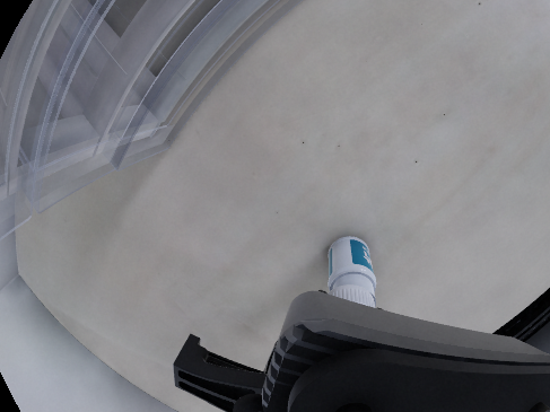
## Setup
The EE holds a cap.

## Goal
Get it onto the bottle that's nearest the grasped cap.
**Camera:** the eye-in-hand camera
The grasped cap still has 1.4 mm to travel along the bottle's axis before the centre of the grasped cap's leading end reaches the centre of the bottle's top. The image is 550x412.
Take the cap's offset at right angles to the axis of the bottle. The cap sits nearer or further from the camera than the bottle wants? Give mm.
Nearer, 2 mm.
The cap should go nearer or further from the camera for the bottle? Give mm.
Further, 2 mm.
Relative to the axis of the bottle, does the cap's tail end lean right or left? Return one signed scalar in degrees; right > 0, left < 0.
0
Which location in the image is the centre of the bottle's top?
[354, 304]
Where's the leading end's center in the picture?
[348, 304]
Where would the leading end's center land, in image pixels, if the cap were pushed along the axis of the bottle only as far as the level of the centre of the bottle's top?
[348, 303]
